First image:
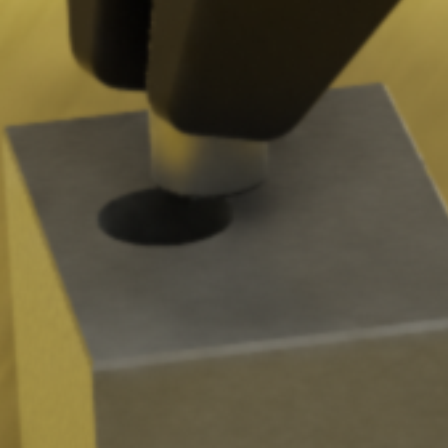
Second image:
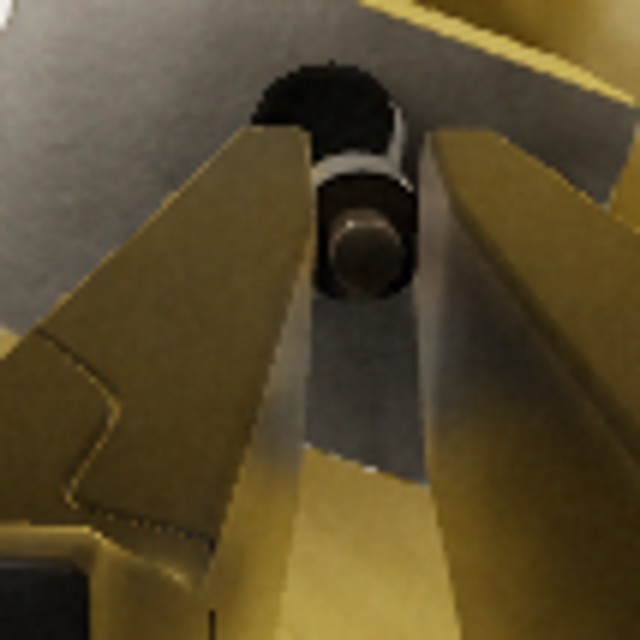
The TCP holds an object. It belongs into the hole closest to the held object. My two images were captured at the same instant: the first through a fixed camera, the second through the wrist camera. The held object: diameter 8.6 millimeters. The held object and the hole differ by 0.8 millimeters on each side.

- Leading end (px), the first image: x=210, y=177
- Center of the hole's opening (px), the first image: x=165, y=216
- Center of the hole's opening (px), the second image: x=326, y=139
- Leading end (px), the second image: x=353, y=215
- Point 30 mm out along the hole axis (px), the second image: x=344, y=223
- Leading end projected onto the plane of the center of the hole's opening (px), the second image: x=352, y=212
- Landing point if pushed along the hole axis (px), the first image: x=211, y=191

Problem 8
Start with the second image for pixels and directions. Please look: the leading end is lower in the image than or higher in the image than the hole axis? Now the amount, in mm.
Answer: Lower, 5.0 mm

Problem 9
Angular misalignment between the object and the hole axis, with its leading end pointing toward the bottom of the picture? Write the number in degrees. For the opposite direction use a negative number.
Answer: -1

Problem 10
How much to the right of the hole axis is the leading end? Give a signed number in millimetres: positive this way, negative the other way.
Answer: 1.7

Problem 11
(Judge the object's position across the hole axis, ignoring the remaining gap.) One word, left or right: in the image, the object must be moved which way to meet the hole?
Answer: left

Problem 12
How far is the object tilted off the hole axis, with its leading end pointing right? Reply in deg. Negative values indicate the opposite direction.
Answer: -1

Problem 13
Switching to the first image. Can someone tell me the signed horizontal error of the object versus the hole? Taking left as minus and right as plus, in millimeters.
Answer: +3.5 mm

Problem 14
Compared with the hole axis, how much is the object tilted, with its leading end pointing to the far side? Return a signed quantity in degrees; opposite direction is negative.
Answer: -2
